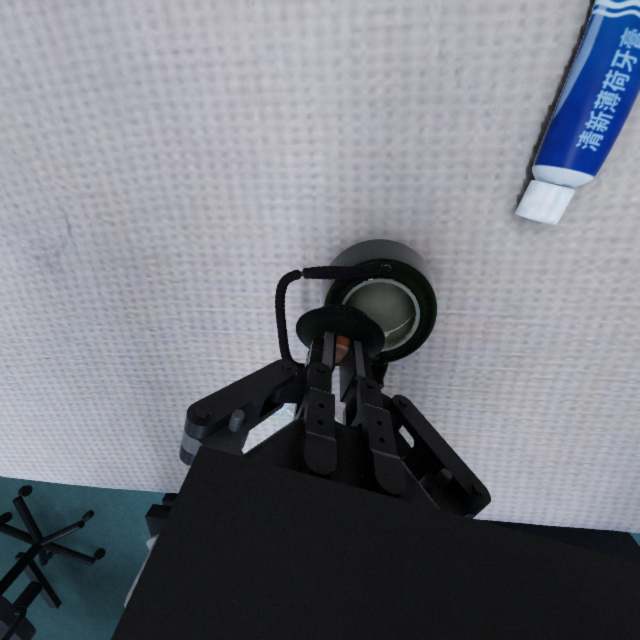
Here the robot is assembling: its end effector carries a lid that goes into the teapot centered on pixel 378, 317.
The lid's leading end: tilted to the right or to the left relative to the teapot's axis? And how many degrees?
Right, 7.1°
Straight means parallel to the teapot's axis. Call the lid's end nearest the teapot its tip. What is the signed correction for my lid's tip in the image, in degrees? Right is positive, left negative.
-7.1°
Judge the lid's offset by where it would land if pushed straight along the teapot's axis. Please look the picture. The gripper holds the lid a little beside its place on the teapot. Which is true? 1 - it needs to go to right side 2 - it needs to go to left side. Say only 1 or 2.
1
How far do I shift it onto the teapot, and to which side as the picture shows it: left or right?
26 mm to the right
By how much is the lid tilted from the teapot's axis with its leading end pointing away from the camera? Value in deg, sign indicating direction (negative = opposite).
-29.6
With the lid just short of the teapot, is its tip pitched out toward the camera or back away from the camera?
Out toward the camera
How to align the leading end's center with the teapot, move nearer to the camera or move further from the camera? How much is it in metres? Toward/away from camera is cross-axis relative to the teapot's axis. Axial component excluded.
Further, 0.003 m
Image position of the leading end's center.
(342, 322)
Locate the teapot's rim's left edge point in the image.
(342, 317)
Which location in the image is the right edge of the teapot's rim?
(416, 317)
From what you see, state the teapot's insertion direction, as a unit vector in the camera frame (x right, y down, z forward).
[0.12, -0.41, 0.91]
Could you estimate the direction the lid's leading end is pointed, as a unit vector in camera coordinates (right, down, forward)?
[0.20, -0.80, 0.57]
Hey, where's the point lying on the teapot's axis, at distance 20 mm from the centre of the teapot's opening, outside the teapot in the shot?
(380, 328)
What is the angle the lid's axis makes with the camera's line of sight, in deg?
55.0°
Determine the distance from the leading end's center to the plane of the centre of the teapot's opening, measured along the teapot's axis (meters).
0.017 m
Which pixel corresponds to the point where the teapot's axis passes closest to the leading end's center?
(380, 326)
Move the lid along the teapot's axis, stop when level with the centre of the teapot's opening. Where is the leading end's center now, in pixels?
(343, 313)
